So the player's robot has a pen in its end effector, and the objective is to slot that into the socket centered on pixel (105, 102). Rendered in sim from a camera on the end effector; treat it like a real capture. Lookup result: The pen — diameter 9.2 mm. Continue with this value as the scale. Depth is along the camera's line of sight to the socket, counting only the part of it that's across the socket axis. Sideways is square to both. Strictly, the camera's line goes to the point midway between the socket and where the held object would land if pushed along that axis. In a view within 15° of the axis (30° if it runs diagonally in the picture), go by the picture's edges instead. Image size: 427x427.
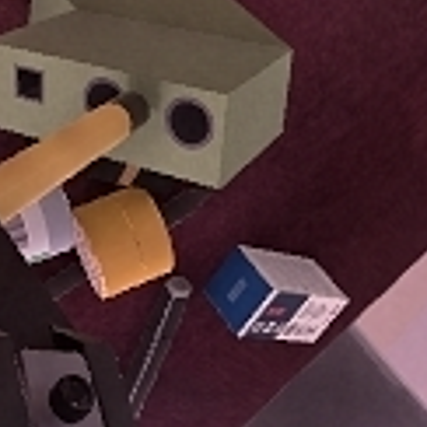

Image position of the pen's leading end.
(134, 108)
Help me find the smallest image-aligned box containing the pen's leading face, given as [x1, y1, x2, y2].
[117, 90, 151, 126]
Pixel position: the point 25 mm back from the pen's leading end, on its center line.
(86, 139)
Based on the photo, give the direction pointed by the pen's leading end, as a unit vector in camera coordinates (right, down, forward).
[0.41, -0.31, 0.86]
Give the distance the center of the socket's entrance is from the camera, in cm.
19.3 cm
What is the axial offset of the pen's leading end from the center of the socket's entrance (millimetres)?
0.6
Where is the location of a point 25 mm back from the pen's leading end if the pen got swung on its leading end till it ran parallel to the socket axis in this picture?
(76, 142)
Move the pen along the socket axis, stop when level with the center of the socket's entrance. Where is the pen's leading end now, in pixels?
(135, 108)
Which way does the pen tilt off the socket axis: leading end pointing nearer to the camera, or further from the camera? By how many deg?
6.3° further
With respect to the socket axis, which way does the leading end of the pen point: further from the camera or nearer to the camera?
Further
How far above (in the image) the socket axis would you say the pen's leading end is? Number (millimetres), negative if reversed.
-4.7
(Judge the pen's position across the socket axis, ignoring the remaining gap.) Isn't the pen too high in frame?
No
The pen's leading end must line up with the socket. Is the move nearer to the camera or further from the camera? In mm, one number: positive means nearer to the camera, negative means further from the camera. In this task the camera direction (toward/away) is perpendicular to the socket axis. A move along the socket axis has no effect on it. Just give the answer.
-7.1
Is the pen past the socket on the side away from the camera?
No
